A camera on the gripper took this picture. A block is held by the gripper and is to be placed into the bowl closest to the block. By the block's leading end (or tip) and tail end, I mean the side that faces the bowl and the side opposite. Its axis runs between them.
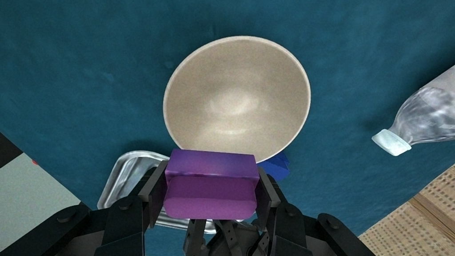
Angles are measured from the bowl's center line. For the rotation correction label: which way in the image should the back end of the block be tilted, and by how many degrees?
Right, 3.8°
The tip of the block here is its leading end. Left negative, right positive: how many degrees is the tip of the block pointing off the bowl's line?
3.8°
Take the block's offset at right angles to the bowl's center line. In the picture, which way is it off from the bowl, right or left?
left
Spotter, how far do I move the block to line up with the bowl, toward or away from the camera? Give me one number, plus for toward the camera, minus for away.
+26 mm
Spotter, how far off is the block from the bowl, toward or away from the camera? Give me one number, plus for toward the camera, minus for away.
-26 mm
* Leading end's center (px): (213, 164)
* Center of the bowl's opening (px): (238, 120)
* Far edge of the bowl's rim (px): (240, 165)
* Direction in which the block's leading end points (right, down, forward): [-0.02, -0.59, 0.81]
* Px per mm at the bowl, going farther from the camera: 1.0
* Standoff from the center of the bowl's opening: 21 mm
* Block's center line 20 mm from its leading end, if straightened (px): (213, 186)
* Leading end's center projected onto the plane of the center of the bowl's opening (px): (213, 146)
